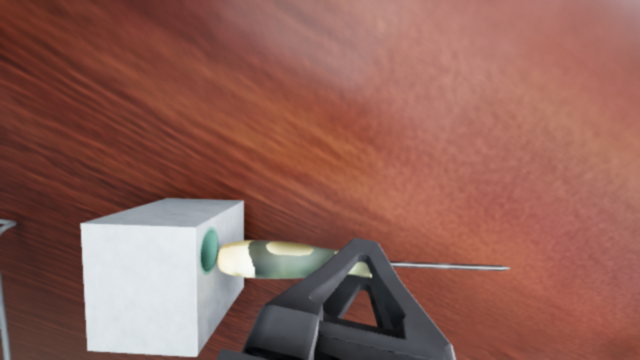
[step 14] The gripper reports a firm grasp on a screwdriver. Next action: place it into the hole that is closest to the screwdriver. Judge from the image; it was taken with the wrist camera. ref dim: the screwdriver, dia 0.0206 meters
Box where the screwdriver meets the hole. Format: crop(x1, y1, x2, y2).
crop(140, 130, 370, 360)
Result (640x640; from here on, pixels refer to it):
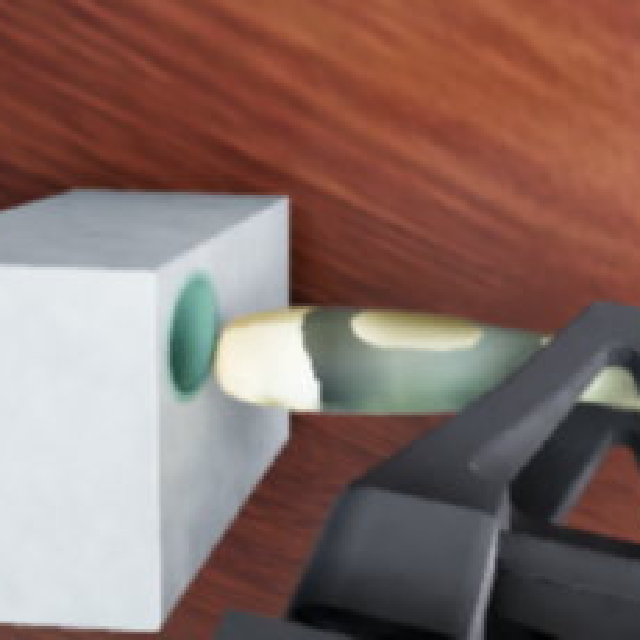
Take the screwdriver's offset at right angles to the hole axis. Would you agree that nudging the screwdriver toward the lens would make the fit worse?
No
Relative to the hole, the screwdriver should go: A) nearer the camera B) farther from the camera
A
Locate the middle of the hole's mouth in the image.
(193, 335)
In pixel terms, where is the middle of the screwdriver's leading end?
(221, 355)
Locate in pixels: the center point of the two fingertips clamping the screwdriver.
(629, 343)
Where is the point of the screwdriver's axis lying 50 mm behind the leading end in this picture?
(469, 363)
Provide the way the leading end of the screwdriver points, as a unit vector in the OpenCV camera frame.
[-1.00, -0.02, 0.04]
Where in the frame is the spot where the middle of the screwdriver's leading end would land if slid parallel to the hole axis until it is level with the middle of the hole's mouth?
(216, 355)
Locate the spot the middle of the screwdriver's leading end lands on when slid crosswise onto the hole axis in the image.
(199, 335)
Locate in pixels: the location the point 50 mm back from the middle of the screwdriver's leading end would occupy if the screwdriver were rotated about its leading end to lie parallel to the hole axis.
(469, 365)
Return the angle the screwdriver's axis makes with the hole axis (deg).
0.6°
